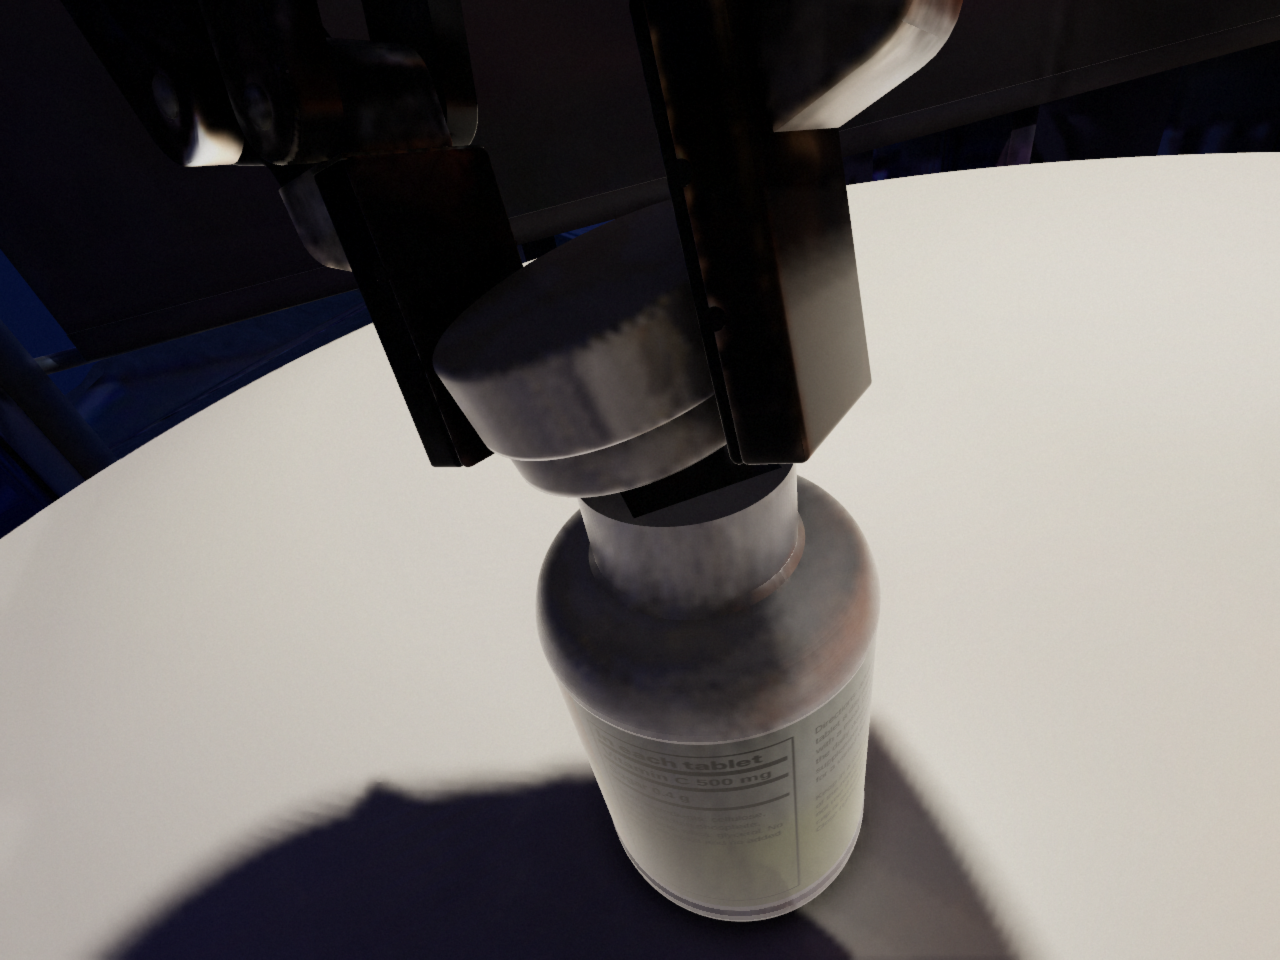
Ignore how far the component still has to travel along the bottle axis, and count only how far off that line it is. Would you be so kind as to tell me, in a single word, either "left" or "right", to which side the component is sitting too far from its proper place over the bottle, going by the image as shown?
left

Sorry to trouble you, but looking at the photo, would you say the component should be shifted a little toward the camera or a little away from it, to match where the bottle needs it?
away

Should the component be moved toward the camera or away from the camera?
away from the camera

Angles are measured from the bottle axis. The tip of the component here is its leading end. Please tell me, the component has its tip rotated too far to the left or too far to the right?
Too far to the right.

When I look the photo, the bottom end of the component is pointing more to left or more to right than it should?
right

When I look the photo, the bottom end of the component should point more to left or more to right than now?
left
